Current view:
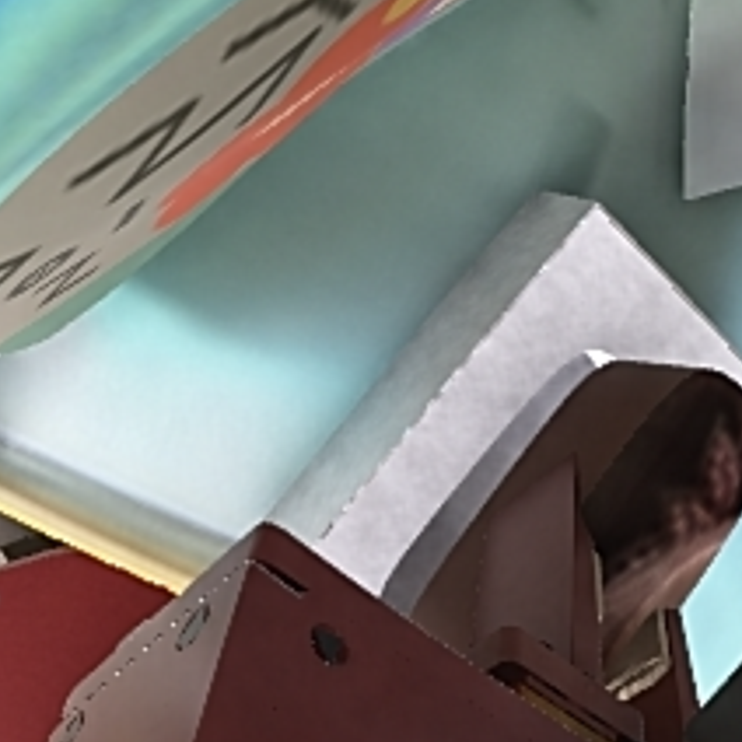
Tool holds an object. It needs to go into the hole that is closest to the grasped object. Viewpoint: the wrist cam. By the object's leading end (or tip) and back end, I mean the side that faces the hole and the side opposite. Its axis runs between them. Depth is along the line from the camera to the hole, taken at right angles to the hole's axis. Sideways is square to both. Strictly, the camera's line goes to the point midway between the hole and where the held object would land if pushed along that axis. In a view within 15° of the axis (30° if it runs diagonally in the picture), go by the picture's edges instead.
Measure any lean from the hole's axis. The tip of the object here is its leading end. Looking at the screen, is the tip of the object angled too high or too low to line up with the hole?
Too low
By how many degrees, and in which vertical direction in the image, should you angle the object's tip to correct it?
6.2° up
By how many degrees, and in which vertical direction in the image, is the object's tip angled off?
6.2° down
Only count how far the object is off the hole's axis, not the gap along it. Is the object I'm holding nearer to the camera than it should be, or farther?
It's nearer than it should be.
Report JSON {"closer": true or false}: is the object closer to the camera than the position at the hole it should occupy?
{"closer": true}
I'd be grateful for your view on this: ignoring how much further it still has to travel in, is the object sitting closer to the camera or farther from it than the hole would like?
closer
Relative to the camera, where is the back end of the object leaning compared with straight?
Toward the camera
